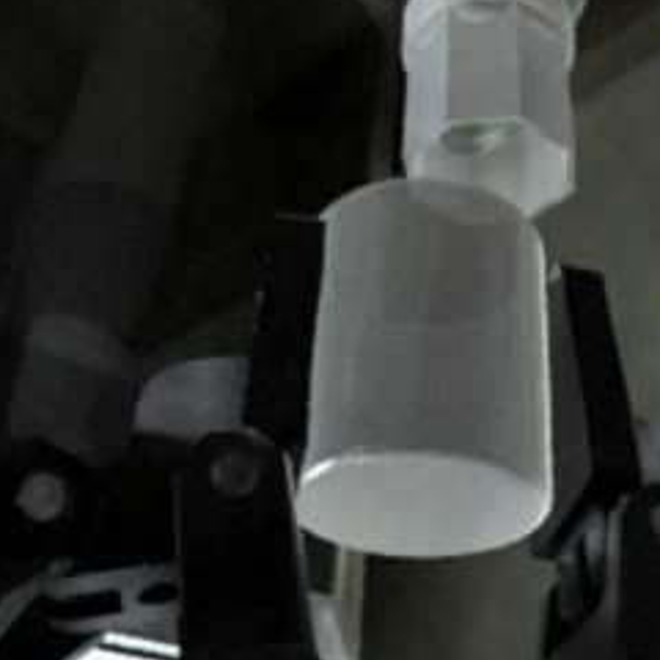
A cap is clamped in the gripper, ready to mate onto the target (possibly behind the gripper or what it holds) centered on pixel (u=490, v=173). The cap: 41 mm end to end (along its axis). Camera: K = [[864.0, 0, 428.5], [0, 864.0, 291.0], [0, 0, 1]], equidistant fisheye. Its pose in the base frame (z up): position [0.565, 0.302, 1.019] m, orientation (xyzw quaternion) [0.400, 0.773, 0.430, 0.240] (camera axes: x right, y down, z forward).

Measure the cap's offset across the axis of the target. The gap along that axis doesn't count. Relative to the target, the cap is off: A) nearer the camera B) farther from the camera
A
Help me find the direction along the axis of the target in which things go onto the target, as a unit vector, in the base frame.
[0.00, 0.00, -1.00]
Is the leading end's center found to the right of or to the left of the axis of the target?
left
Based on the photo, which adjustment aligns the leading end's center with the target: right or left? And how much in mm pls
right, 10.3 mm
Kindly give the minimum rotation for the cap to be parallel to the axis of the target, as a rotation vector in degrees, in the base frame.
[-3, 6, 0]
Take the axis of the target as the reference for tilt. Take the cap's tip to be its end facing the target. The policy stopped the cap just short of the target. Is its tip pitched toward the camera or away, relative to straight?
Its tip is pitched away from the camera.
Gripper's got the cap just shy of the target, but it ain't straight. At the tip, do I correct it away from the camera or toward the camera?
Toward
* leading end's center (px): [424, 261]
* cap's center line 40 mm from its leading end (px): [418, 507]
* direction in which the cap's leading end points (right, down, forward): [0.02, -0.79, 0.61]
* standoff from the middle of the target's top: 19.5 mm
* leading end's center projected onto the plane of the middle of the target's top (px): [428, 161]
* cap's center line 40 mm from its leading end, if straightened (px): [415, 519]
